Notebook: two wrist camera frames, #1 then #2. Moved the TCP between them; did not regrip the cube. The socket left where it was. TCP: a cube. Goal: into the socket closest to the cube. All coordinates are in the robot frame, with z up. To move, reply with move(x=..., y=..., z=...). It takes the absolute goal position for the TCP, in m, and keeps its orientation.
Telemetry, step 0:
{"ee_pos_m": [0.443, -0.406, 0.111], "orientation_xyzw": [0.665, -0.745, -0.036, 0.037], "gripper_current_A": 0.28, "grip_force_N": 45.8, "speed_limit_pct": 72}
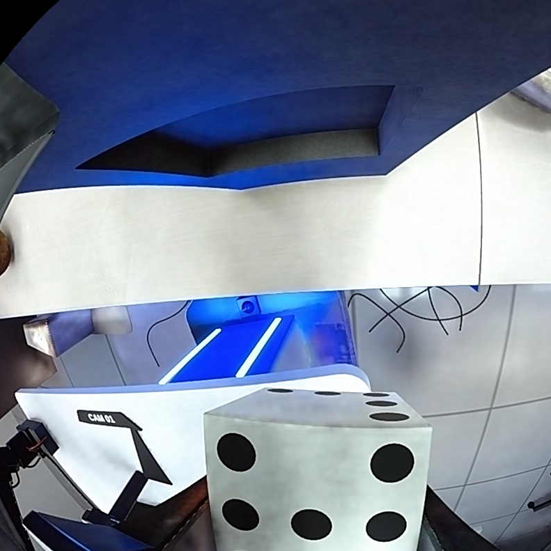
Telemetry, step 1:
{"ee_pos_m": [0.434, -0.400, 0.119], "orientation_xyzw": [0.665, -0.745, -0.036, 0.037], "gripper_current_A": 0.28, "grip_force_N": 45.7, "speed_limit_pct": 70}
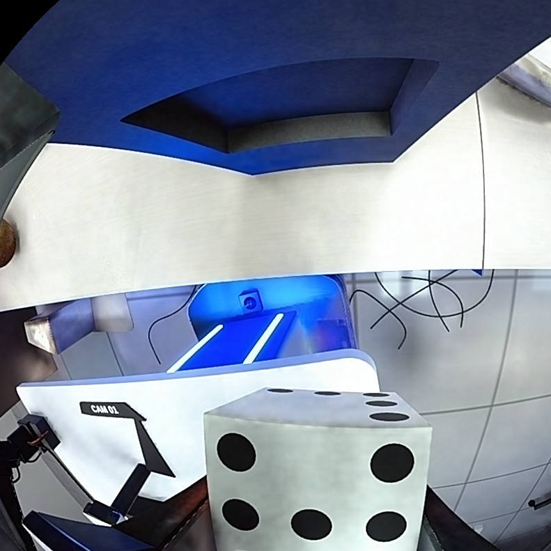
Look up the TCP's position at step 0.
[0.443, -0.406, 0.111]
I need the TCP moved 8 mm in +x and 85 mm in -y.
move(x=0.442, y=-0.485, z=0.119)
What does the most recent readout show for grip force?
45.7 N
